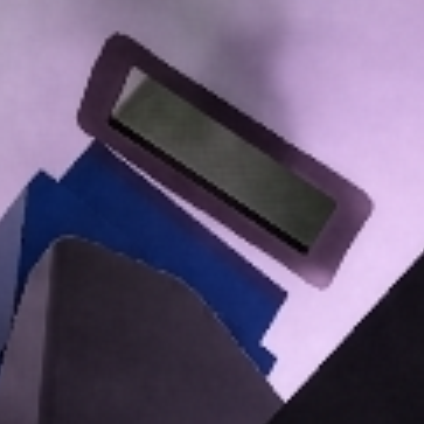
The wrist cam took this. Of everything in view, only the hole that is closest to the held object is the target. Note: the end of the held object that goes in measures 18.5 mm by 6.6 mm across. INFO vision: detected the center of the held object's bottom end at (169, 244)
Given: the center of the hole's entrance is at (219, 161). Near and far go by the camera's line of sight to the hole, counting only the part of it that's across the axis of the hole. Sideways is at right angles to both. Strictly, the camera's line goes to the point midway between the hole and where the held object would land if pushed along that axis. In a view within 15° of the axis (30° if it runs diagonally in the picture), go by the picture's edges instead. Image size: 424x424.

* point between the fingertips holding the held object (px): (74, 343)
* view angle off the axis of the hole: 48°
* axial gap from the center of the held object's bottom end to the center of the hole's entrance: 9 mm
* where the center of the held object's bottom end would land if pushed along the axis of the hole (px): (227, 170)

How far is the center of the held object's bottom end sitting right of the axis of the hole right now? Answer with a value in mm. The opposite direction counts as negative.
1

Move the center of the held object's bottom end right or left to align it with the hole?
left

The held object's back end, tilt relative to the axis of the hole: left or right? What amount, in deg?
right, 2°

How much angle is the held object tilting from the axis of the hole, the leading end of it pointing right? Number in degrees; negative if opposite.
-2

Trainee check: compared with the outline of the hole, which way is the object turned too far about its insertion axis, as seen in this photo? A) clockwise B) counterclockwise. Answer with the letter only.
A

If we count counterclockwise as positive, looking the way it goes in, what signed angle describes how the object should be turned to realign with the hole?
9°

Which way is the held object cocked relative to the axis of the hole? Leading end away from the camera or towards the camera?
away

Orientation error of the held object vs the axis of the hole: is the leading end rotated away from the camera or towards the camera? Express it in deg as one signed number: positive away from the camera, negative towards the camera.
17
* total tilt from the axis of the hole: 17°
